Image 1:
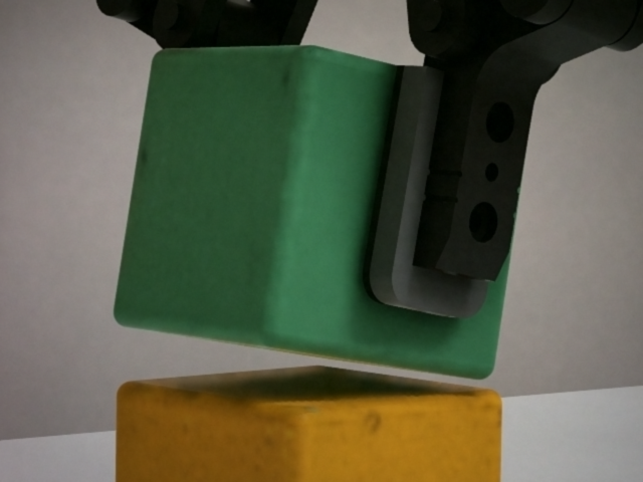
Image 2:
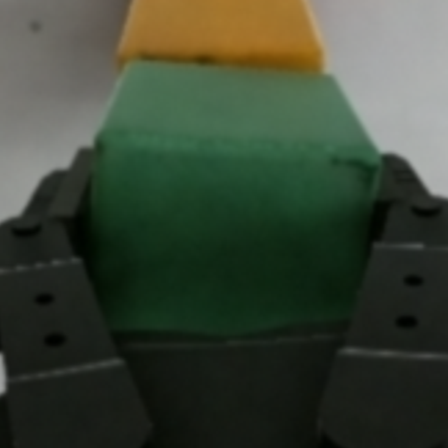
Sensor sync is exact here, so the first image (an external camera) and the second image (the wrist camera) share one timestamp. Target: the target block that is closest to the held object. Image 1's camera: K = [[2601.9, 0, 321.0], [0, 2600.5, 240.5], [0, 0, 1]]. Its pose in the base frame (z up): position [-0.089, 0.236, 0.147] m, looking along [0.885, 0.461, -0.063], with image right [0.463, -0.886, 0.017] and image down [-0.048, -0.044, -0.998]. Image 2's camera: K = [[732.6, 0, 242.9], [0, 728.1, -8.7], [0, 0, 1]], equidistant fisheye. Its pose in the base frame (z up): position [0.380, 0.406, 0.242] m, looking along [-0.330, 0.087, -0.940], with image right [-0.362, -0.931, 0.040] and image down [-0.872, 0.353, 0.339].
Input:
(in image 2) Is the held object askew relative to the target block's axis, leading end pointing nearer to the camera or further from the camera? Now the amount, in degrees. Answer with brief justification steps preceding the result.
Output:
Leading end at (224, 163)
30 mm back along its center line: (226, 224)
If it were straight, that would be at (226, 246)
The difference has a component of 20.6 px nearer to the camera
At about 3.94 px/mm, that's 20.6 / 3.94 = 5.2 mm
Its tail end leans asin(5.2 / 30) = 10° that way, so its leading end points further from the camera
Answer: Further, 10°
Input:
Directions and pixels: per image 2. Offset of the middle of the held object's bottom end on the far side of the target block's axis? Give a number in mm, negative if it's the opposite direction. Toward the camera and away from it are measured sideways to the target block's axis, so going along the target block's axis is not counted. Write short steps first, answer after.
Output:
Image 2: leading end at (224, 163), target block at (223, 143)
Image 1: leading end at (299, 353), target block at (309, 384)
Let g be the gap along the axis, d the offset away from image 2's camera, and s the offset to the right in image 2
s ≈ -0.1 mm
In image 2 it looks 4.7 mm out along the axis: 0.53 g + 0.85 d = 4.7
In image 1 it looks 5.2 mm out along the axis: 0.99 g - 0.08 d - 0.09 s = 5.2
Solving: g = 5.4 mm, d = 2.2 mm
Answer: 2.2
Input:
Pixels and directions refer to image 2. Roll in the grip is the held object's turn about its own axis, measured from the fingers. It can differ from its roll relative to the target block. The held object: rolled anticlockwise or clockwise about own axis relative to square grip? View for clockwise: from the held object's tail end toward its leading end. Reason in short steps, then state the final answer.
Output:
Across its leading end, its midline runs from (122, 155) to (324, 168)
Square in the fingers, that would run from (122, 167) to (325, 157)
So it's rolled about 7° clockwise
Answer: Clockwise
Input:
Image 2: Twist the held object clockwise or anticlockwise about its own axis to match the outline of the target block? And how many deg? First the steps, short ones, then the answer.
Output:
Across its leading end, its midline runs from (122, 155) to (324, 168)
Matched to the target block, that would run from (122, 165) to (325, 158)
So it's rolled about 6° clockwise
Answer: Anticlockwise, 6°
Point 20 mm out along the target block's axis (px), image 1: (310, 265)
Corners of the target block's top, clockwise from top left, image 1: (113, 380), (319, 363), (506, 389), (297, 409)
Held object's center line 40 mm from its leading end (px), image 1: (335, 117)
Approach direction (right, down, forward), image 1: [-0.02, 1.00, 0.06]
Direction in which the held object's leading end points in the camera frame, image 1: [-0.15, 0.99, -0.05]
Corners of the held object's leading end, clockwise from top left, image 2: (126, 57), (337, 72), (312, 255), (119, 243)
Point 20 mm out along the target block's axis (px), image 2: (225, 192)
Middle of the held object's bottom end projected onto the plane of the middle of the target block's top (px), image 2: (223, 150)
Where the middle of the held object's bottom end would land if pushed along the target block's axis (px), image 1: (299, 385)
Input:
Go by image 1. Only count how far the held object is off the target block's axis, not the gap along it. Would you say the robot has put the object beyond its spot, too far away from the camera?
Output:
No
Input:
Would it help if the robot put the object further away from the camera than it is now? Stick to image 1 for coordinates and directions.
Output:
Yes
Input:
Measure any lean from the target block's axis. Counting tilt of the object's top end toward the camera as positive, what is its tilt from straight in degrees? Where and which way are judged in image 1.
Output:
-7°
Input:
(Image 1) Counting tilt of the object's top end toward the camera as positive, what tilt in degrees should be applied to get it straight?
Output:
7°
